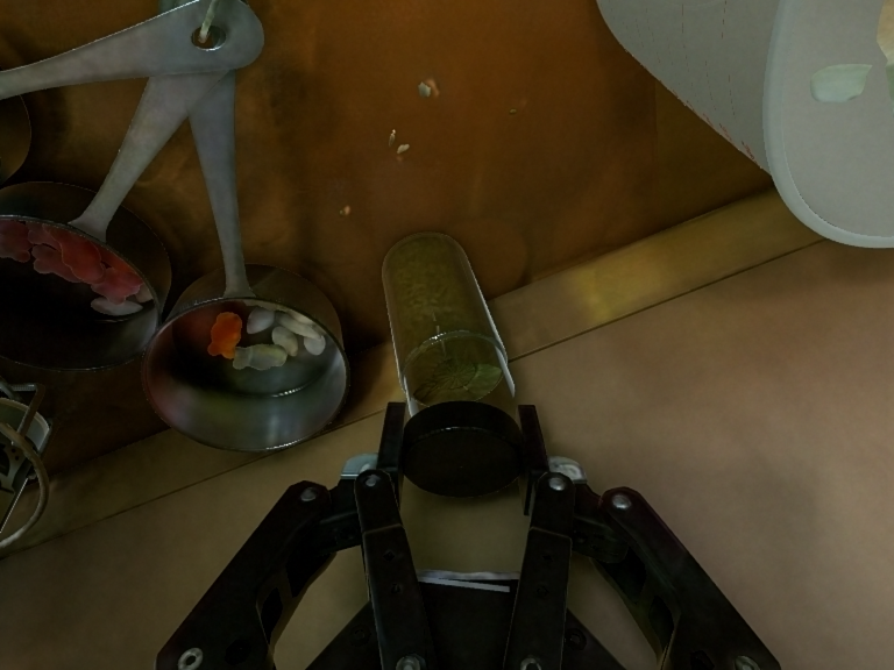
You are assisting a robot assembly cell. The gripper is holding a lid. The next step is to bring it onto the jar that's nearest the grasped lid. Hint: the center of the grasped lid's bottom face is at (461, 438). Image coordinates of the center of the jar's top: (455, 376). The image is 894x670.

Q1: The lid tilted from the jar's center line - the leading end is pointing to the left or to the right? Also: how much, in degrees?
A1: 12° right
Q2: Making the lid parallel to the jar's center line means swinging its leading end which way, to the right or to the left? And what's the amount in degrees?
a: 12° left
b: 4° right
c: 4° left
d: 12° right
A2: a
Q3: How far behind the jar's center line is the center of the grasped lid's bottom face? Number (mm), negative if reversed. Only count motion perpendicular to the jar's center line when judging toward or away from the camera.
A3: 14
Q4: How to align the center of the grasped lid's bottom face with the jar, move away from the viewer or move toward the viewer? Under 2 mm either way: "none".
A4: toward
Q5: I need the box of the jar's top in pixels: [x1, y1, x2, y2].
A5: [408, 341, 501, 407]
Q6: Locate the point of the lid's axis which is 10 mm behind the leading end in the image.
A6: (461, 461)
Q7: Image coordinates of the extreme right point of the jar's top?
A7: (501, 363)
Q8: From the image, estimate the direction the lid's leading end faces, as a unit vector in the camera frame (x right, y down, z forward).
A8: [0.01, -0.67, 0.74]
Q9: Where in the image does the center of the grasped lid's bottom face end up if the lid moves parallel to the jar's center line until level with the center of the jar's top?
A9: (451, 400)
